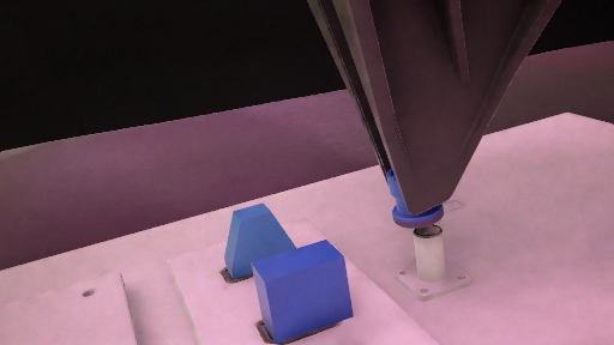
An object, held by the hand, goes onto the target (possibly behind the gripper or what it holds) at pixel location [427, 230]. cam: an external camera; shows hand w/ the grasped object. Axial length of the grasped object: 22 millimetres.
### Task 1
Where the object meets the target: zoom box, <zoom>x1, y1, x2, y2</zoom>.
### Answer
<zoom>360, 150, 480, 270</zoom>
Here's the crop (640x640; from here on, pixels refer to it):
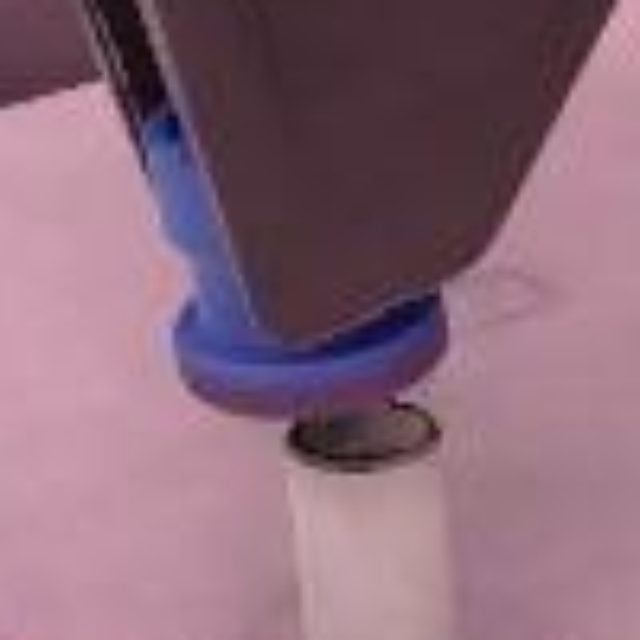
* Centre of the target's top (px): (361, 429)
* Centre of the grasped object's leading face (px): (315, 362)
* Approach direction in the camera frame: [0.15, 0.93, 0.34]
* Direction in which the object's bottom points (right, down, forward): [0.22, 0.91, 0.34]
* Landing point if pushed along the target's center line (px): (323, 439)
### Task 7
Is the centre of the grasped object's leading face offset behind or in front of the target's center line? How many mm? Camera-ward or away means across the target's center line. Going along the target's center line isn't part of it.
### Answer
0.9 mm in front
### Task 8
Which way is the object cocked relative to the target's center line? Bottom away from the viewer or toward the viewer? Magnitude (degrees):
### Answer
1 degree away
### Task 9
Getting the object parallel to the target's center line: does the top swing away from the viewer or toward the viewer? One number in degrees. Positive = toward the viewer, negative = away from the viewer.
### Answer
-1
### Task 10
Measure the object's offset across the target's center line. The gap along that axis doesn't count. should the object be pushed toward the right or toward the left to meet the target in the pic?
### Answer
toward the right
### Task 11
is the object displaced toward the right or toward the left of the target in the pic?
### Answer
toward the left
